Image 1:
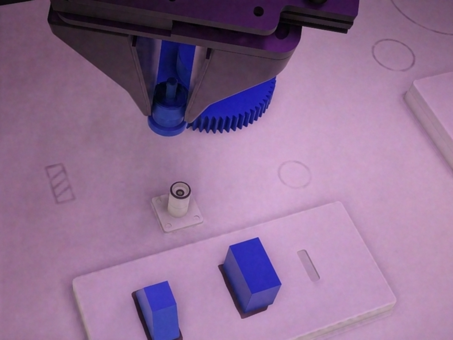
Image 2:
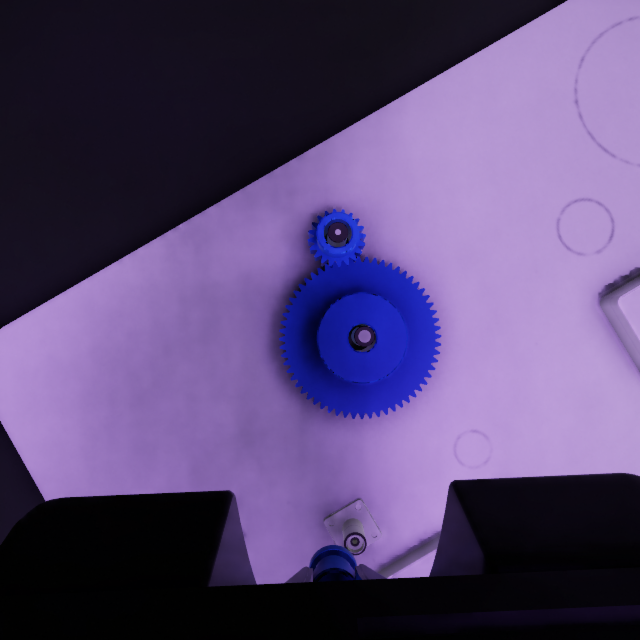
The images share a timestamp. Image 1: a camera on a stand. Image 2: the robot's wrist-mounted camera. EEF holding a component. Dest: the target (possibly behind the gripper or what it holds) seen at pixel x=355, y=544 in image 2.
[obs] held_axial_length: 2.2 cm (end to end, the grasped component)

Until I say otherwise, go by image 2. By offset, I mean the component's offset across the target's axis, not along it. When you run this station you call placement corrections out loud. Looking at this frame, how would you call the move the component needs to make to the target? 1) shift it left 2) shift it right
2

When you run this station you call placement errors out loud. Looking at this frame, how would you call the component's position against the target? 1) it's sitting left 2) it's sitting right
1

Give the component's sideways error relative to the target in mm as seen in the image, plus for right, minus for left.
-8.2 mm

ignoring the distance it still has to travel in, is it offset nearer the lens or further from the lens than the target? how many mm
nearer the lens, 6.9 mm
